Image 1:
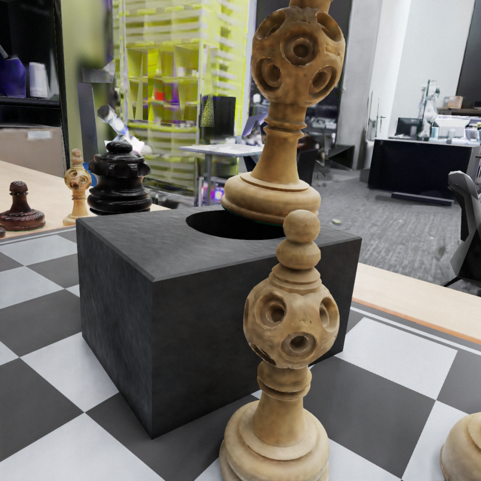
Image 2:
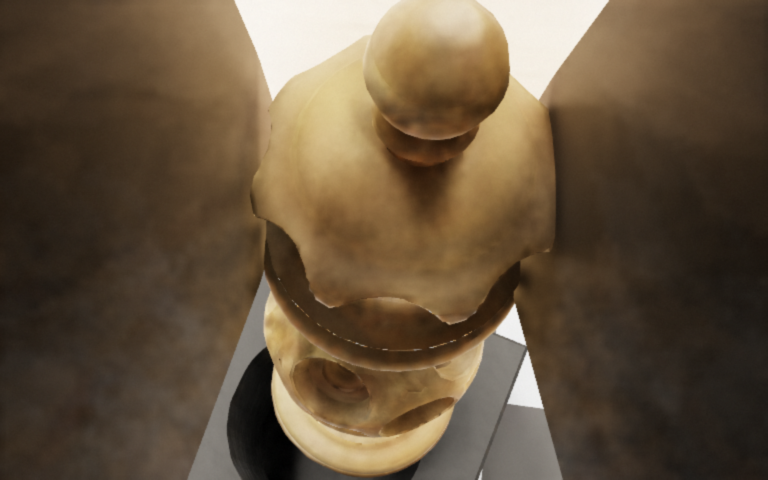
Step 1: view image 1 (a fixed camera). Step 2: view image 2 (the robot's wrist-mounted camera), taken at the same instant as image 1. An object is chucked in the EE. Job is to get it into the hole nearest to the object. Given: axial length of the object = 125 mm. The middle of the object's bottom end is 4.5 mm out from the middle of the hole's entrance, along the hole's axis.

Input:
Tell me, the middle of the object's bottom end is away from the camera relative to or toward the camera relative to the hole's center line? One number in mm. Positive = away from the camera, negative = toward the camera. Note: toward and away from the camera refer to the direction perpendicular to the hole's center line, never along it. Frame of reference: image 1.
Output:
2.7
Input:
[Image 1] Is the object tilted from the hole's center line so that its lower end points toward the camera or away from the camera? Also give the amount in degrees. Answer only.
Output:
away, 1.5°
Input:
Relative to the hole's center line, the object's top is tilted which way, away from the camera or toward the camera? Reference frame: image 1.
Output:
toward
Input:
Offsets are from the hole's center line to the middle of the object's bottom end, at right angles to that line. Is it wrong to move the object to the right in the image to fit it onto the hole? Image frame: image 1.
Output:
Yes
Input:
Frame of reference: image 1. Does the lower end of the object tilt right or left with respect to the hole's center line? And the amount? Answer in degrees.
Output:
left, 4.5°
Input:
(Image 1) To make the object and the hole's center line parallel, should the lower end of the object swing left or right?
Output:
right
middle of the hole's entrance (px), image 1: x=240, y=222
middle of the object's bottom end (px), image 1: x=268, y=211
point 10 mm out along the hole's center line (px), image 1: x=242, y=196
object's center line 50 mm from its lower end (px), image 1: x=294, y=67
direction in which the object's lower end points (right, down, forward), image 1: [-0.15, 0.93, 0.33]
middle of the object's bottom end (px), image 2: x=364, y=382
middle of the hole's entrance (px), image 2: x=327, y=419
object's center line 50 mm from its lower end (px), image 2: x=371, y=323
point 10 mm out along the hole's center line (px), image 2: x=321, y=413
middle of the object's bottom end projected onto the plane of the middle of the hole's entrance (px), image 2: x=365, y=386
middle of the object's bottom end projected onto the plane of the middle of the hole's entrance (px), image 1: x=267, y=223
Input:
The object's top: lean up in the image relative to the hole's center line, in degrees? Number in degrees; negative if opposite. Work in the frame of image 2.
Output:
0.6
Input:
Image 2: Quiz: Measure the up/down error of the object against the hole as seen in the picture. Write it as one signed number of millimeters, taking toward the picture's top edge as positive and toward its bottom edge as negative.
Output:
+6.8 mm
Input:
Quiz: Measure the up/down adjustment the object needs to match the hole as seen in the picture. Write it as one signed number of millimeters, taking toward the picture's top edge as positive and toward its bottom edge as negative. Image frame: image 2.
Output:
-6.8 mm
